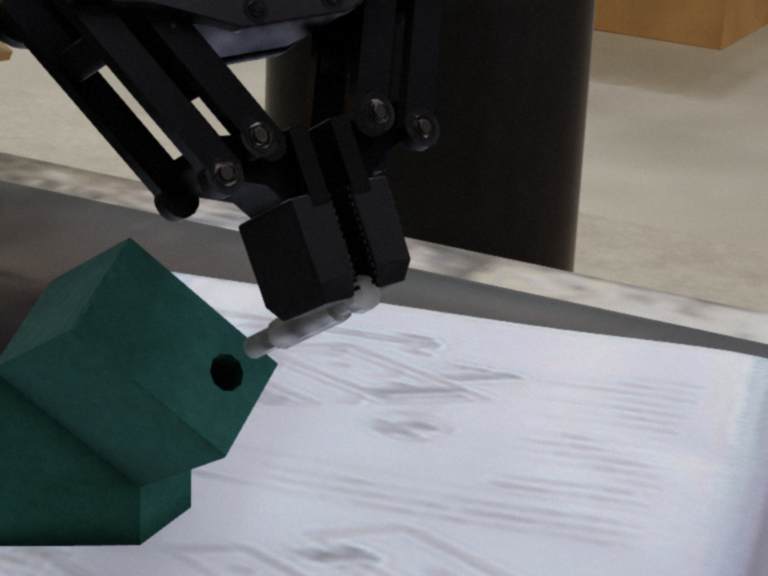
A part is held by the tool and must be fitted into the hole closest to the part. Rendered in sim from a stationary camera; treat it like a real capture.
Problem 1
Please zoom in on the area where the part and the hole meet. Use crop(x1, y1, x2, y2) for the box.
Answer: crop(100, 230, 390, 520)
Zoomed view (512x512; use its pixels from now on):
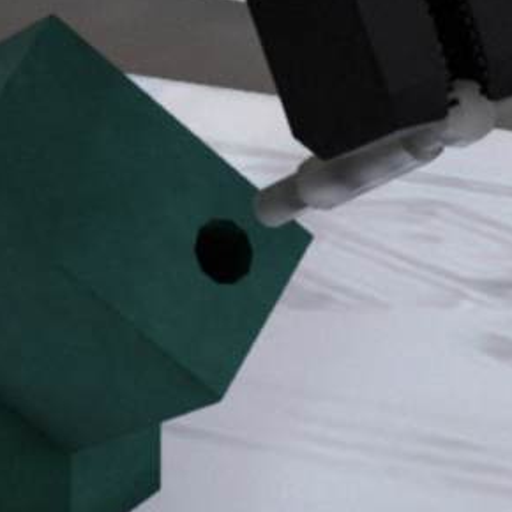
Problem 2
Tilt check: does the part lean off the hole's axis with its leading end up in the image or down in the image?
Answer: Down
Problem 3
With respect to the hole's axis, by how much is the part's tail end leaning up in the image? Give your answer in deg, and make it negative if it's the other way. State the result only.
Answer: 1.8
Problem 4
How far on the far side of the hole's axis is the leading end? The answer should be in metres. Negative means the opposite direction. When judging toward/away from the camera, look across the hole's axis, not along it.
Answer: -0.004
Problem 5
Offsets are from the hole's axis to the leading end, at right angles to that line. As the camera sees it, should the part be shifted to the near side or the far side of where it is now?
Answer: the far side
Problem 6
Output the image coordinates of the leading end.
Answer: (270, 207)
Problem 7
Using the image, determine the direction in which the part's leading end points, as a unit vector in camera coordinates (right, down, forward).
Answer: [-0.57, 0.28, 0.78]
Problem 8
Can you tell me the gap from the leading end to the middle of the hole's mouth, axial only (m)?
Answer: 0.017 m
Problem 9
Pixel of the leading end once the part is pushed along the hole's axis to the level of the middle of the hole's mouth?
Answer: (185, 243)
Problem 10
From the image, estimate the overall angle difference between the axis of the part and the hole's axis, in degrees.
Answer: 2.1°
